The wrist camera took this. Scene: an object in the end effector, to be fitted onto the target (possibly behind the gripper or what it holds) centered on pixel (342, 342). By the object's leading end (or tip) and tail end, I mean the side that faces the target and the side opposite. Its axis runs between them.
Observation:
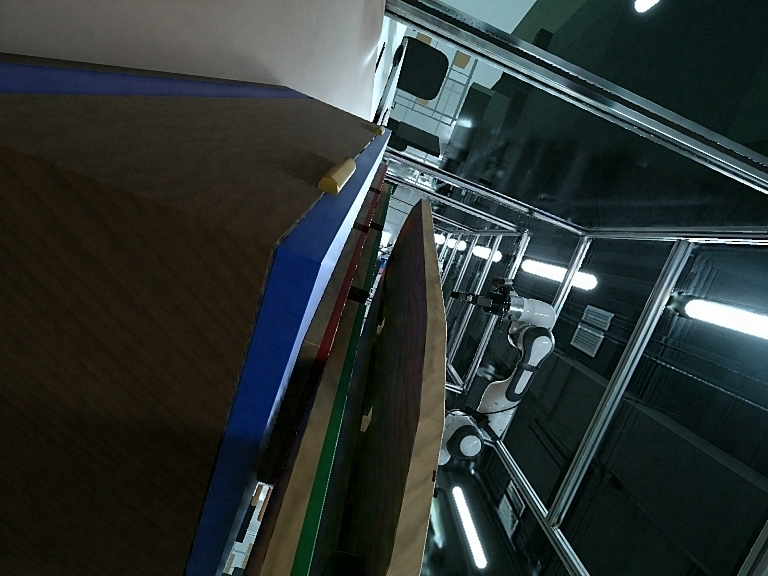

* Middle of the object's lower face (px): (374, 355)
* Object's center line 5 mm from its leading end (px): (383, 359)
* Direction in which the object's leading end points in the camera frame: [-0.93, -0.36, -0.10]
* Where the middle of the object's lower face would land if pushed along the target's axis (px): (342, 344)
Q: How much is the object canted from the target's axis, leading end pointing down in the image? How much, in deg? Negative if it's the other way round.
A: -0.6
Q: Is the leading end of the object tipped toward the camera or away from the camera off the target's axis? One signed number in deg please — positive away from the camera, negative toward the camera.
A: 0.3
